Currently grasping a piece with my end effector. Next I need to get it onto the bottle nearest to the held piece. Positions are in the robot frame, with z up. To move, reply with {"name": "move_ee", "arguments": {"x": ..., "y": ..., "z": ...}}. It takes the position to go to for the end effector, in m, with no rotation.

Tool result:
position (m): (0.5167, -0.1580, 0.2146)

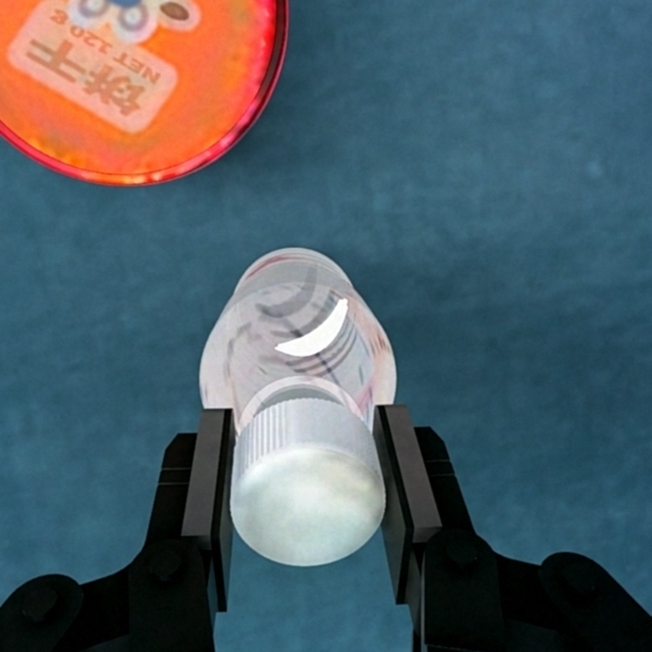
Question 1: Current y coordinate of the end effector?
-0.1580
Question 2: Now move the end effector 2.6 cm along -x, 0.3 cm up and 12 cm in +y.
{"name": "move_ee", "arguments": {"x": 0.4907, "y": -0.0380, "z": 0.2176}}
